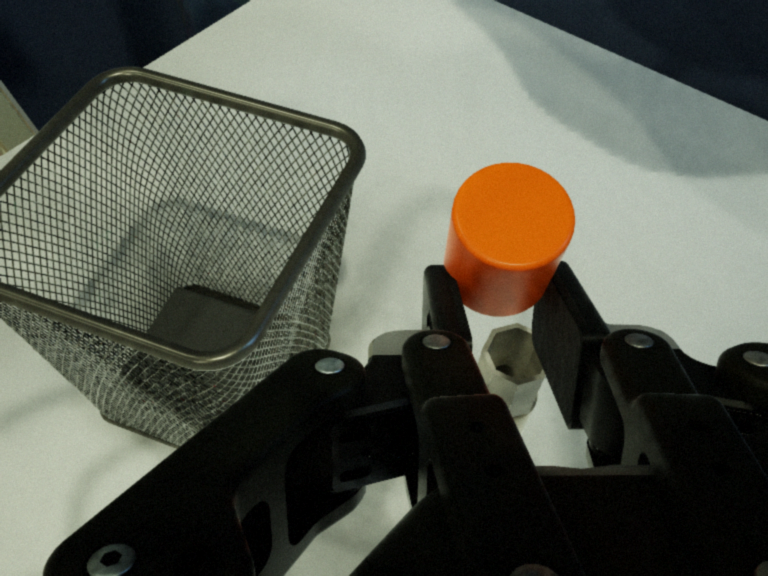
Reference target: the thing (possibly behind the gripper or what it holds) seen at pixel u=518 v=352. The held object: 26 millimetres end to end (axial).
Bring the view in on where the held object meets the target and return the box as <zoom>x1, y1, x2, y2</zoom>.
<zoom>320, 120, 630, 430</zoom>
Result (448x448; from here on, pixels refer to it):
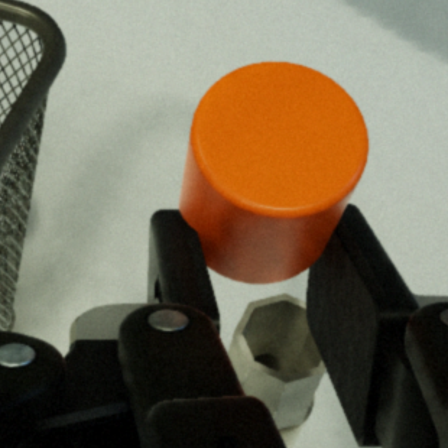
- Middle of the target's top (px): x=286, y=336
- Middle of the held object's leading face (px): x=254, y=215
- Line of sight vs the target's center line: 33°
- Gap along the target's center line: 35.9 mm
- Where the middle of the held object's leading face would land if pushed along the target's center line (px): x=225, y=331
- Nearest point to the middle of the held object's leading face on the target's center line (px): x=325, y=221
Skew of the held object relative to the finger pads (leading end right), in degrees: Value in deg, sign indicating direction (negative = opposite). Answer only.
+1
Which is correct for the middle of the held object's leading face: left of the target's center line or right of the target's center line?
Left
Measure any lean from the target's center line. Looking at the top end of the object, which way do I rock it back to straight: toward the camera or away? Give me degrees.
Away from the camera, 12°
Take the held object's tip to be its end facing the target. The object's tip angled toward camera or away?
away
